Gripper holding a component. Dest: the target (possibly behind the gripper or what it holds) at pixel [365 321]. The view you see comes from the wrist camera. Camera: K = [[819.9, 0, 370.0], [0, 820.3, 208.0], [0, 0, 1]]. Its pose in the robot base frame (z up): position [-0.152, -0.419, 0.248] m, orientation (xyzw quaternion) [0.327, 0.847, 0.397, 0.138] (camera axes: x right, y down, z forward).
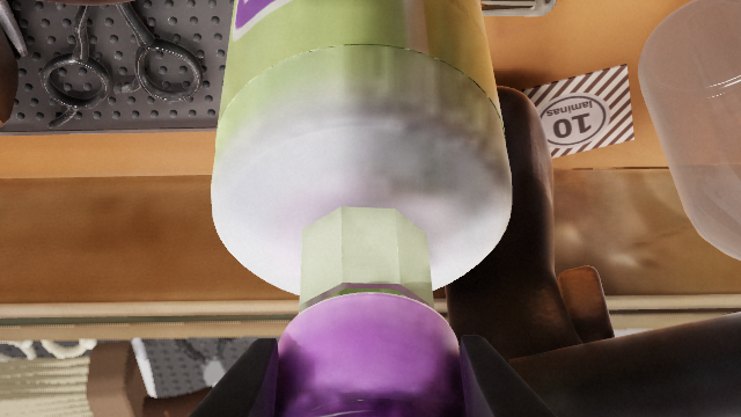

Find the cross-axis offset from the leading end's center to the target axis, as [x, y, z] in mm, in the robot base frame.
[1.2, 1.0, 0.0]
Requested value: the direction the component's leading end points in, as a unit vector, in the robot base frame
[0.08, 0.09, -0.99]
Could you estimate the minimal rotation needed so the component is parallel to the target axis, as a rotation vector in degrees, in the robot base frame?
[-5, 5, 0]
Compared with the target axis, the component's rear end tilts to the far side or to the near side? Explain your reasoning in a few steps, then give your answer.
If it were straight, the component would be seen about 59° from end-on
It's seen about 52° from end-on
Its rear end leans 59 - 52 = 7° to the near side, so its leading end points to the far side
Final answer: near side
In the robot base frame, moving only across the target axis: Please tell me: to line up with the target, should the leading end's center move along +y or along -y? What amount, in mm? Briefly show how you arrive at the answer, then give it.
Move right ≈ -0.3 mm, along [-0.76, 0.66, 0.00]
Move to the far side ≈ 1.6 mm, along [0.66, 0.76, 0.00]
y: -0.3 × 0.66 + 1.6 × 0.76 = 1.0 mm
Final answer: +y, 1.0 mm
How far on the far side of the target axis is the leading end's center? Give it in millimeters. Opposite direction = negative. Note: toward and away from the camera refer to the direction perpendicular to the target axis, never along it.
-1.6
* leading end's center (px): (367, 349)
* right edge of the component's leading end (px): (458, 346)
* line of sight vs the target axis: 57°
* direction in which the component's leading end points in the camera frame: [-0.03, -0.68, 0.74]
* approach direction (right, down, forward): [-0.03, -0.76, 0.65]
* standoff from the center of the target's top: 6.0 mm
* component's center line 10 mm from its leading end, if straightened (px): (369, 409)
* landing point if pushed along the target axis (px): (366, 316)
